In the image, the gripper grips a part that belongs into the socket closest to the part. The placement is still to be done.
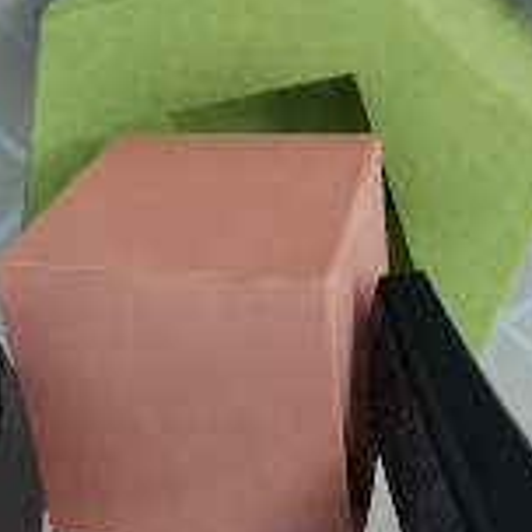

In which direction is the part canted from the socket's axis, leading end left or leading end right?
right
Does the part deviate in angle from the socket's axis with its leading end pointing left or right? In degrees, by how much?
right, 6°
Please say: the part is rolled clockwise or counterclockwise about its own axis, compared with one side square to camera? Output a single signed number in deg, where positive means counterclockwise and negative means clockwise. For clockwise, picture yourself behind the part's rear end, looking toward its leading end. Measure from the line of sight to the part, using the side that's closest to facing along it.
29
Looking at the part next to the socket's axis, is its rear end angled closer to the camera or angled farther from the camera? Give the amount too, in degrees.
closer, 6°
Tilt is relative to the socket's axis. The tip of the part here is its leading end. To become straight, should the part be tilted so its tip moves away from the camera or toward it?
It should be tilted so its tip moves toward the camera.
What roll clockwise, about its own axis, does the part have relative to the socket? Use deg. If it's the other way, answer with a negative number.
11
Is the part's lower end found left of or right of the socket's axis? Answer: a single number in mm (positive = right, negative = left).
0
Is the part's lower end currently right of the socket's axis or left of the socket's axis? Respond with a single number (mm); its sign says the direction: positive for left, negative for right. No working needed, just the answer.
0
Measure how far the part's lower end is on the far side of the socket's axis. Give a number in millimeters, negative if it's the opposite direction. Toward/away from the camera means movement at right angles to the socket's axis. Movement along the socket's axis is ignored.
0
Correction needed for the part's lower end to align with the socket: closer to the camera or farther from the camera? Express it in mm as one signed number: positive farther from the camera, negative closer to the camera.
0
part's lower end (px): (257, 252)
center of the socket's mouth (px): (267, 206)
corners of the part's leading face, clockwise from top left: (118, 132), (379, 131), (396, 372), (155, 355)
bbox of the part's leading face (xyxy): [118, 131, 396, 372]
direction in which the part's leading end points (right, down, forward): [0.28, -0.35, 0.89]
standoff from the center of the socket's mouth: 10 mm
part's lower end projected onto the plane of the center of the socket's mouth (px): (269, 208)
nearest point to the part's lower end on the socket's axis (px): (255, 251)
